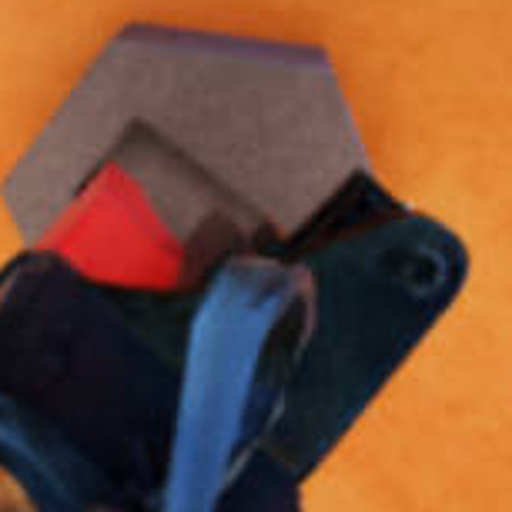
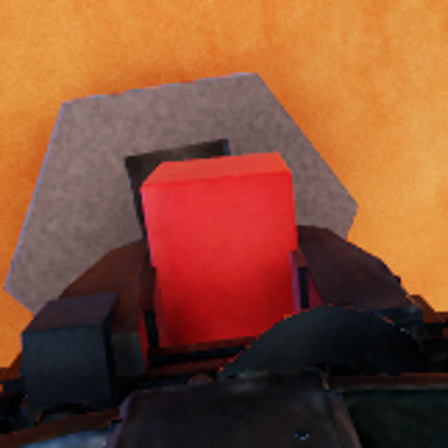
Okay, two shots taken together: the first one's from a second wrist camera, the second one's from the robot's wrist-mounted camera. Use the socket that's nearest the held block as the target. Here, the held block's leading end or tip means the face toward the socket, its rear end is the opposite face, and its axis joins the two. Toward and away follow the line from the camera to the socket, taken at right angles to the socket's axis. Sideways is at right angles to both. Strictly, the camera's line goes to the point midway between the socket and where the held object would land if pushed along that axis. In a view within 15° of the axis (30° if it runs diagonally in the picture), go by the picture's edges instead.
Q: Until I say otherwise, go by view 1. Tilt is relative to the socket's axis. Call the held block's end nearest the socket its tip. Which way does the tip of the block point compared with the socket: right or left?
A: Left
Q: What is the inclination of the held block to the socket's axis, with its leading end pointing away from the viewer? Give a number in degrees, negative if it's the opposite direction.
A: 9
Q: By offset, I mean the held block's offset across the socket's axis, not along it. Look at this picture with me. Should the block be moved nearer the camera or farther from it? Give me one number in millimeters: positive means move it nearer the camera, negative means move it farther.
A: +5.1 mm
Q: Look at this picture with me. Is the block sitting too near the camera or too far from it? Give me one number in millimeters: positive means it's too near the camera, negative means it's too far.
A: -5.1 mm
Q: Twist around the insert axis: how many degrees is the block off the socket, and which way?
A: 4°, clockwise
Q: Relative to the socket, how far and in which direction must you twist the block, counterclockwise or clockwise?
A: Twist it 4° counterclockwise.
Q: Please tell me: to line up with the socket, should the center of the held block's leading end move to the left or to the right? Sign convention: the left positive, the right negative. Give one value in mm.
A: -2.8
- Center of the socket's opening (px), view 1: [192, 226]
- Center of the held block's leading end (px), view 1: [164, 288]
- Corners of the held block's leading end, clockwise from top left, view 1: [111, 159], [304, 328], [216, 414], [28, 250]
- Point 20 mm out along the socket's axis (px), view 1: [184, 261]
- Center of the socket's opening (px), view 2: [196, 244]
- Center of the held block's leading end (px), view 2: [232, 269]
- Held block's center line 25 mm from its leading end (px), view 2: [232, 308]
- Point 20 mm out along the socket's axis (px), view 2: [206, 265]
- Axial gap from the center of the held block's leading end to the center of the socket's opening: 25.8 mm
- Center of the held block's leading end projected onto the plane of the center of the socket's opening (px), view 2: [216, 240]
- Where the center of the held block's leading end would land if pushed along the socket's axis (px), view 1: [177, 240]
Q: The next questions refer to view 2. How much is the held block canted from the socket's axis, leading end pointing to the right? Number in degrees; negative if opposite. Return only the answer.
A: 10
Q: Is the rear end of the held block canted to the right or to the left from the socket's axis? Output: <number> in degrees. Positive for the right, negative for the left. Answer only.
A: -10
